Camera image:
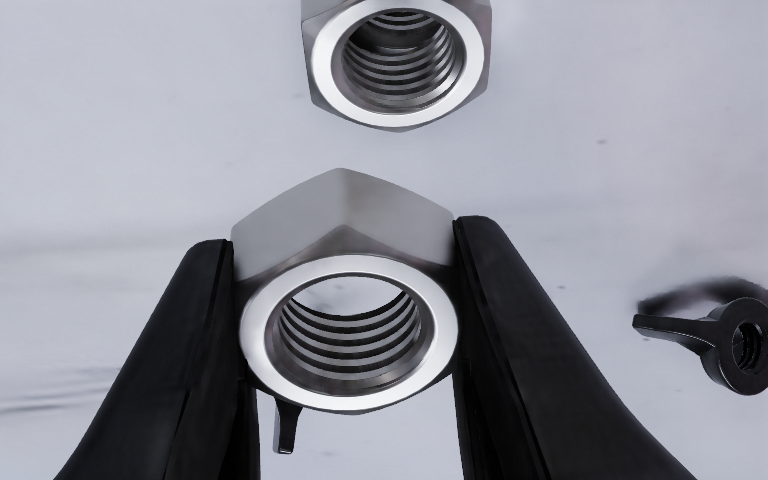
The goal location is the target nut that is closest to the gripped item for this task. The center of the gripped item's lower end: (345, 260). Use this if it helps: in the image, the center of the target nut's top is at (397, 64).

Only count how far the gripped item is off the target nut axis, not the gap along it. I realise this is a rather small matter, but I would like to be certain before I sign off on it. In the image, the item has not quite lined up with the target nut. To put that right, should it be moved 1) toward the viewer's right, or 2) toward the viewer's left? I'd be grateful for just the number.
1

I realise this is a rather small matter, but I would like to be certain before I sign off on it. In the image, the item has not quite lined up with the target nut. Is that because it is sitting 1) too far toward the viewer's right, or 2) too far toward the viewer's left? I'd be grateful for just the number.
2

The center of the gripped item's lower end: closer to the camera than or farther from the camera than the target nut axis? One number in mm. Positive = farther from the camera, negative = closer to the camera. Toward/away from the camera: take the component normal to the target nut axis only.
4

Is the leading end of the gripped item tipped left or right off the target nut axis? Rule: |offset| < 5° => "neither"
neither

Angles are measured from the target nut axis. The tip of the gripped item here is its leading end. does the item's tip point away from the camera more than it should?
yes

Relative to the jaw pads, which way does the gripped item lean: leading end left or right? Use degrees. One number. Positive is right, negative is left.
0

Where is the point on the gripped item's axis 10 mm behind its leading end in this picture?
(349, 323)

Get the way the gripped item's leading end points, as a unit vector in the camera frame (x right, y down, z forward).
[-0.07, -0.62, 0.78]

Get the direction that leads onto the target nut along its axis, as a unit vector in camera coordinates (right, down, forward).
[-0.06, -0.78, 0.63]

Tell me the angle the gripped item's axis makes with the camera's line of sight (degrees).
40°

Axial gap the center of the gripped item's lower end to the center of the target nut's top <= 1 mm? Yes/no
no

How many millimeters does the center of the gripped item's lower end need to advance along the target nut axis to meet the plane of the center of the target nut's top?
28 mm

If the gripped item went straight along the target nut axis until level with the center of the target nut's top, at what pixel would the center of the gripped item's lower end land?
(338, 92)

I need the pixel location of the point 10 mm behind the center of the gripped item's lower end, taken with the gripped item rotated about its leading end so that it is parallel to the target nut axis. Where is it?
(348, 337)
